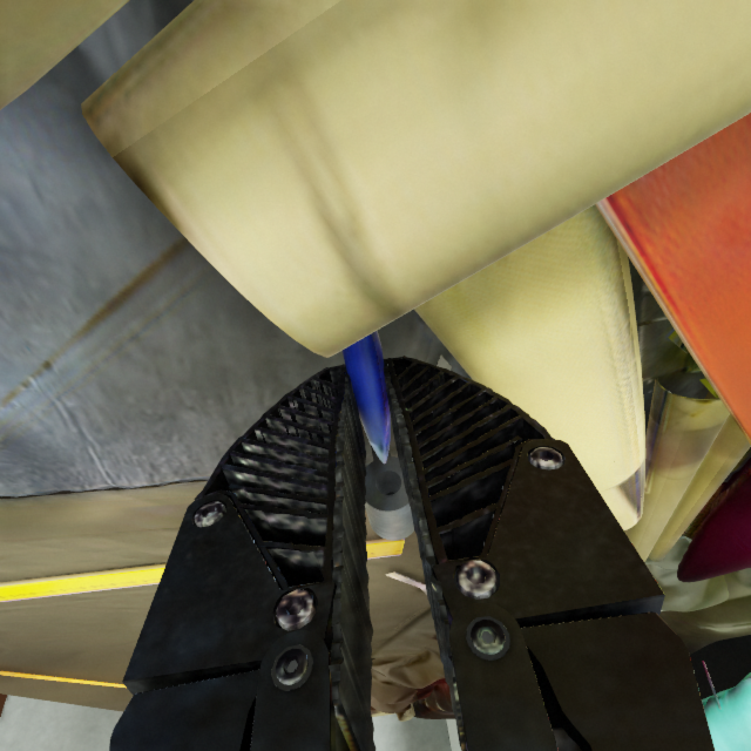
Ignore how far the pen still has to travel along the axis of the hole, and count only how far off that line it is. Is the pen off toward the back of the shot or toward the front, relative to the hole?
Toward the back

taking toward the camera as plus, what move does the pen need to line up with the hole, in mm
+6 mm
